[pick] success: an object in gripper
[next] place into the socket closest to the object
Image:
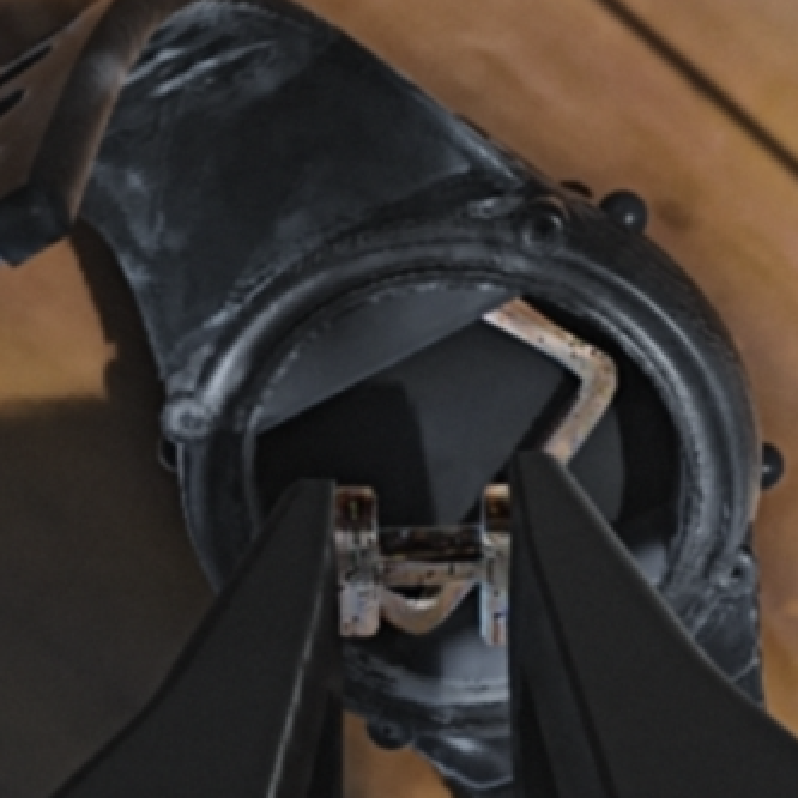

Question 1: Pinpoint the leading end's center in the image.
(429, 550)

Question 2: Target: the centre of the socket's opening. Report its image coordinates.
(460, 501)

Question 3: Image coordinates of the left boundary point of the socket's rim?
(237, 455)

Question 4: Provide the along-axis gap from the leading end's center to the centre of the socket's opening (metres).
0.010 m

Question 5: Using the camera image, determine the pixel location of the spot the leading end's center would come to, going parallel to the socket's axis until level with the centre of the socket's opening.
(440, 497)

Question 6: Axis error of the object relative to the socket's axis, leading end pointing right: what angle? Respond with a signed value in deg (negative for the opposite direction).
-9

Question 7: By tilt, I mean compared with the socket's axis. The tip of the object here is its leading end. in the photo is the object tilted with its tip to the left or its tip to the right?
left

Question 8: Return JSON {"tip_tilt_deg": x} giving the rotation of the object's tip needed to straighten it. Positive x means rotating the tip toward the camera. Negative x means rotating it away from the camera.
{"tip_tilt_deg": -18}

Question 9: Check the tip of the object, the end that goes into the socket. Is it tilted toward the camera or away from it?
Toward the camera

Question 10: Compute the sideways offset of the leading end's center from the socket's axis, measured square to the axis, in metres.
0.002 m
